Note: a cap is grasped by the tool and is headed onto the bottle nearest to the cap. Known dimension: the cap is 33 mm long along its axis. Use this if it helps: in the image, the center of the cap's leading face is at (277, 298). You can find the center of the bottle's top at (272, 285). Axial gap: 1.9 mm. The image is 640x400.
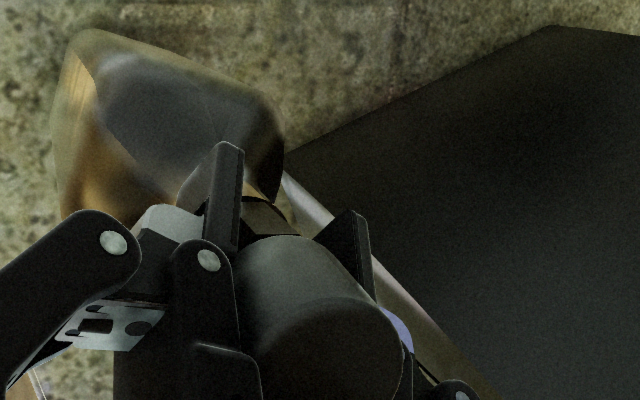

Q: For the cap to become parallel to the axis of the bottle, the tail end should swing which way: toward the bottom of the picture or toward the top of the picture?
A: up

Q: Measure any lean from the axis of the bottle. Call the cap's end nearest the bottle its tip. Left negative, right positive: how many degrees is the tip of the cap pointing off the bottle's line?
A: 3.3°

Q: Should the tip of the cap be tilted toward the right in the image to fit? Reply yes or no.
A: no

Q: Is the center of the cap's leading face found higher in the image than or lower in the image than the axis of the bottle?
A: lower

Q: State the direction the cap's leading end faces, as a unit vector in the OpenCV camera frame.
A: [-0.32, -0.31, 0.89]

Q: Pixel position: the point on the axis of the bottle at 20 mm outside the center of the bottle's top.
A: (304, 324)

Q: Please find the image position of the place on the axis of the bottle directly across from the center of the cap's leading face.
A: (275, 288)

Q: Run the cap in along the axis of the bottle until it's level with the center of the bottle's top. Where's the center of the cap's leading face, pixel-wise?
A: (274, 295)
